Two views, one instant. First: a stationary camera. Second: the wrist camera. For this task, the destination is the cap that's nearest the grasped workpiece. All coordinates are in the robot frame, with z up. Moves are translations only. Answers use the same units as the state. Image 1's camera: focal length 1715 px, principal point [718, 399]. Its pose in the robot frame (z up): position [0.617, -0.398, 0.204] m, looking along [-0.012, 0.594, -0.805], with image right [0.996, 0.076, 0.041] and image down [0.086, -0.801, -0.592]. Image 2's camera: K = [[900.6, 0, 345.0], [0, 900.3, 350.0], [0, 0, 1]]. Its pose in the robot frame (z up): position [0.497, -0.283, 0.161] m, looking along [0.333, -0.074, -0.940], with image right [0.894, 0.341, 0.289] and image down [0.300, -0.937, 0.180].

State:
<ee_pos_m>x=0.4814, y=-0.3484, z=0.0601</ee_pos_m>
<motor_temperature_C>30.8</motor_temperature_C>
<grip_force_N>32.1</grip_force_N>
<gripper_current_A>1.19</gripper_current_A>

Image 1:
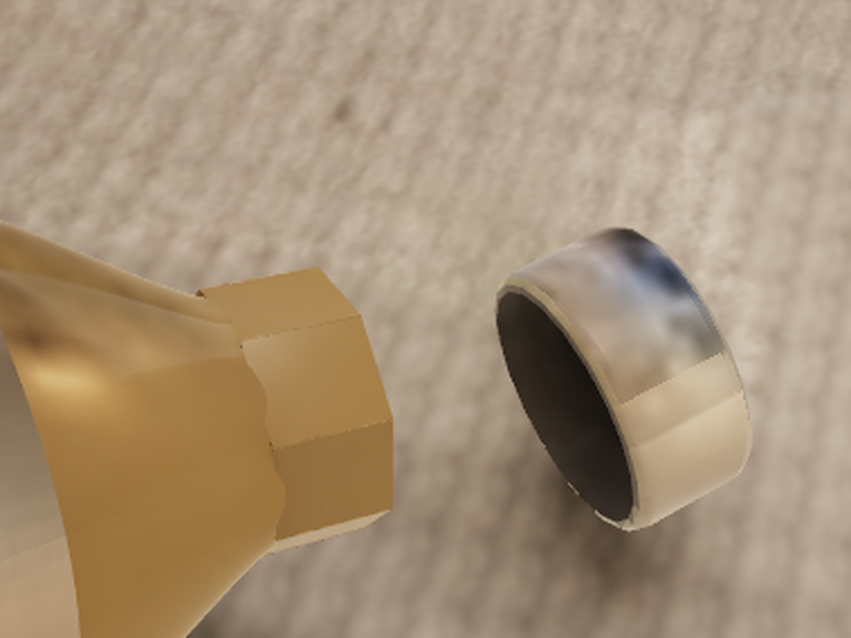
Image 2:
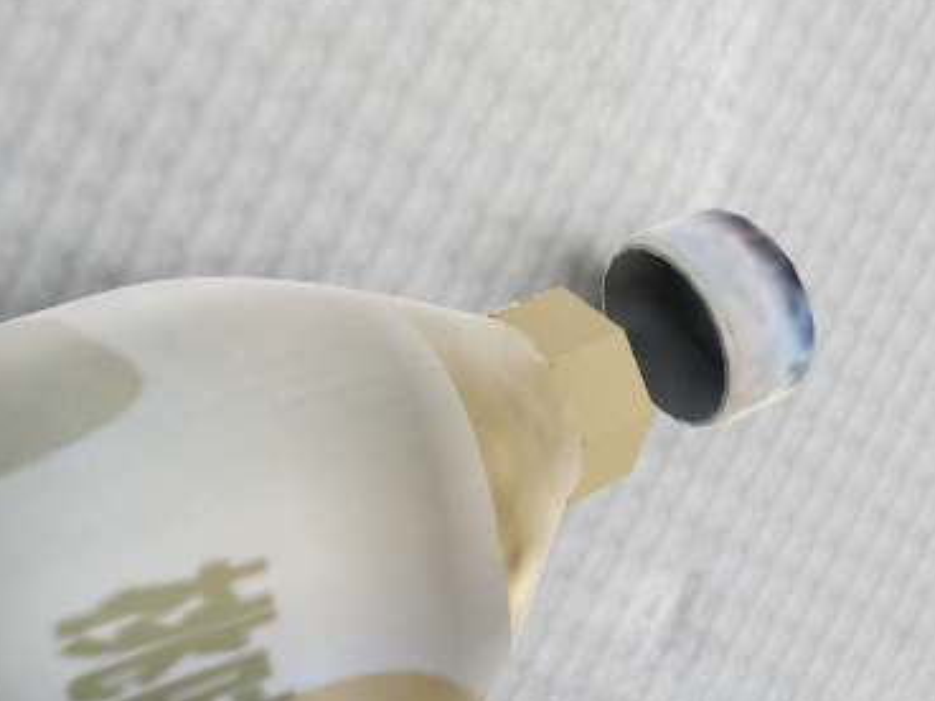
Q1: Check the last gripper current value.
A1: 1.19 A
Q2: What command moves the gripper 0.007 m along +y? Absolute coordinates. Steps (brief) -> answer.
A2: Now at x=0.4814, y=-0.3484, z=0.0601
Move by x=0.0000, y=0.0070, z=0.0000
x: 0.4814 + 0.0000 = 0.4814
y: -0.3484 + 0.0070 = -0.3414
z: 0.0601 + 0.0000 = 0.0601
Answer: x=0.4814, y=-0.3414, z=0.0601
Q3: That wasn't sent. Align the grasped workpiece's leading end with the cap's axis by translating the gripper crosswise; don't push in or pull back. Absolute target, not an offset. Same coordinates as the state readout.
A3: x=0.4846, y=-0.3523, z=0.0451
